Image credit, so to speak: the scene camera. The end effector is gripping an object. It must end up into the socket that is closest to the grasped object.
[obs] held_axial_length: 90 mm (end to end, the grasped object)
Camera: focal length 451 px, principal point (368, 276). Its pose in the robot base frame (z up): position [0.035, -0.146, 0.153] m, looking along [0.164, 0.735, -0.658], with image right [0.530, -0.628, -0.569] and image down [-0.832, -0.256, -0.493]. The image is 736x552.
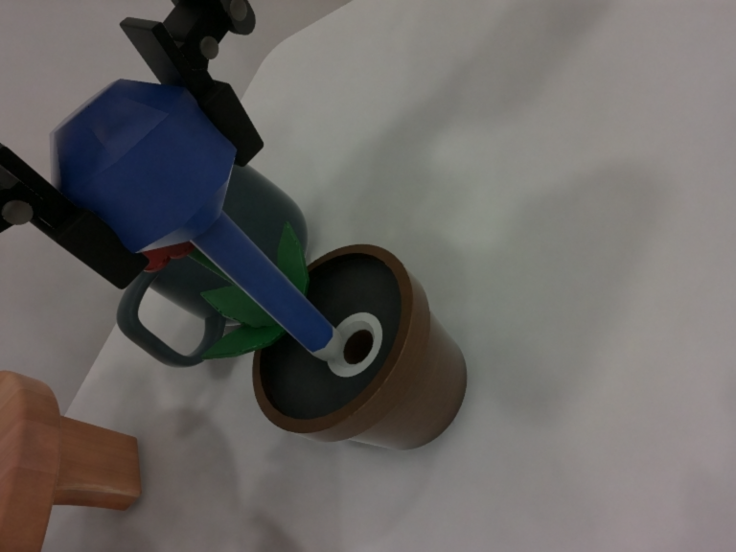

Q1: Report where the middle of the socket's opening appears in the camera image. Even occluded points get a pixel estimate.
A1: (353, 343)
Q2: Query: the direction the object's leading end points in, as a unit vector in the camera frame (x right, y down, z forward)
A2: [0.48, 0.62, 0.62]
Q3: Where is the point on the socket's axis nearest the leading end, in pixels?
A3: (346, 339)
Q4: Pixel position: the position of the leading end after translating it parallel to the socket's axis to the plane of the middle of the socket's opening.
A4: (338, 353)
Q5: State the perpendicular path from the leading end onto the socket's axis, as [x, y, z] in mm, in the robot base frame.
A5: [5.2, -3.5, 0.0]
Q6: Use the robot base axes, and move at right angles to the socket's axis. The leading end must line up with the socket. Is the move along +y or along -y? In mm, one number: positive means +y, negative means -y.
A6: -4
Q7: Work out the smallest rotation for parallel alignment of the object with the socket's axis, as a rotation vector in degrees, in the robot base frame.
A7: [0, -9, 0]
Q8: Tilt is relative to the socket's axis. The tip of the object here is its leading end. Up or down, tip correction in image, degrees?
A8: Up 9°
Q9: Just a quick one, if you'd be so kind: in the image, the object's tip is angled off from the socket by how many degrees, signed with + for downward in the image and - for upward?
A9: +9°
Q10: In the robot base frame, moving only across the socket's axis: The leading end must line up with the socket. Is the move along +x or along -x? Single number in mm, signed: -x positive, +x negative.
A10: -5
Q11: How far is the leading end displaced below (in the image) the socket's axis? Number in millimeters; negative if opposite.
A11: 5
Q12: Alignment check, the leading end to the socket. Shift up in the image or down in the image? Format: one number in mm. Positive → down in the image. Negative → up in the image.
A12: -5
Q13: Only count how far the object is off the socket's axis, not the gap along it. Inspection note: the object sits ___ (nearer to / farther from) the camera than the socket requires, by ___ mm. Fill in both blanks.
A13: Farther from, 3 mm
